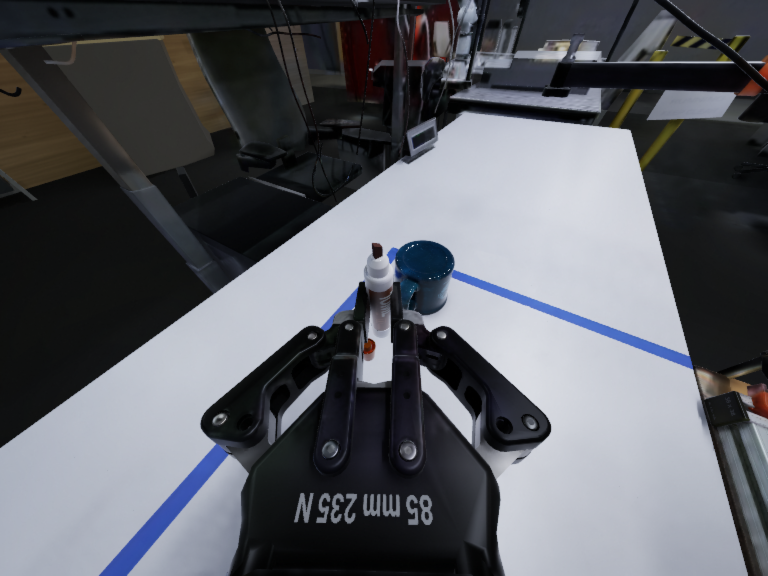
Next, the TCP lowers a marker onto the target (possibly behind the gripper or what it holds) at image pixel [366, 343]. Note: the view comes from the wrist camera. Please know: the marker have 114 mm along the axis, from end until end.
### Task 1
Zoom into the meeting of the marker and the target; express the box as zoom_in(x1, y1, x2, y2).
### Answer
zoom_in(340, 290, 440, 390)
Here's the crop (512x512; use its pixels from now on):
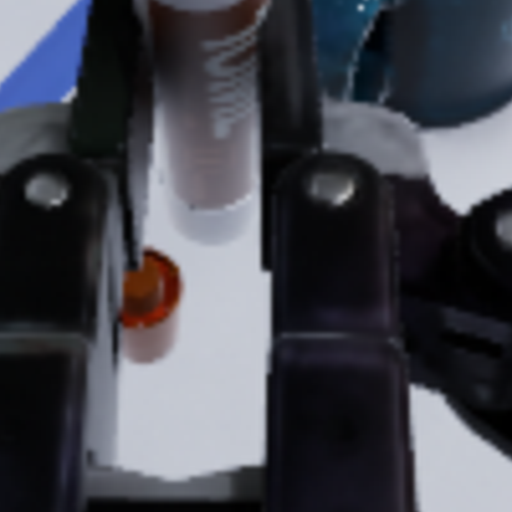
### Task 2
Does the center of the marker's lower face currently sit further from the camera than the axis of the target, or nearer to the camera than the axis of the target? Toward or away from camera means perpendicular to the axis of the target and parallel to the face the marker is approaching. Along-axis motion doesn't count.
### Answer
Nearer
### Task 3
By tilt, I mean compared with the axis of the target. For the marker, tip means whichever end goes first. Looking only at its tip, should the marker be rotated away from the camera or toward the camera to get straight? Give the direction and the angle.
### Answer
Toward the camera, 10°
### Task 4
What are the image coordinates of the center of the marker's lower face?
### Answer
[213, 197]
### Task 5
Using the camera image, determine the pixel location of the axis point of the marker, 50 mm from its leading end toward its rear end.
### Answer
[206, 68]
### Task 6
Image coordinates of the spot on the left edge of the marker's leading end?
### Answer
[162, 204]
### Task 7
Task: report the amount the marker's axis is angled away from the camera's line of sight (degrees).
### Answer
21°
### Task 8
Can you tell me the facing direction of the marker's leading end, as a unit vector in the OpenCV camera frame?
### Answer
[0.01, 0.52, 0.86]
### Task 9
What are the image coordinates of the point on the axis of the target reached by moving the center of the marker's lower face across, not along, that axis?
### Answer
[117, 171]
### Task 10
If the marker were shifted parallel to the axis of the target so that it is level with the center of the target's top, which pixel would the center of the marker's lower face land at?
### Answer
[219, 298]
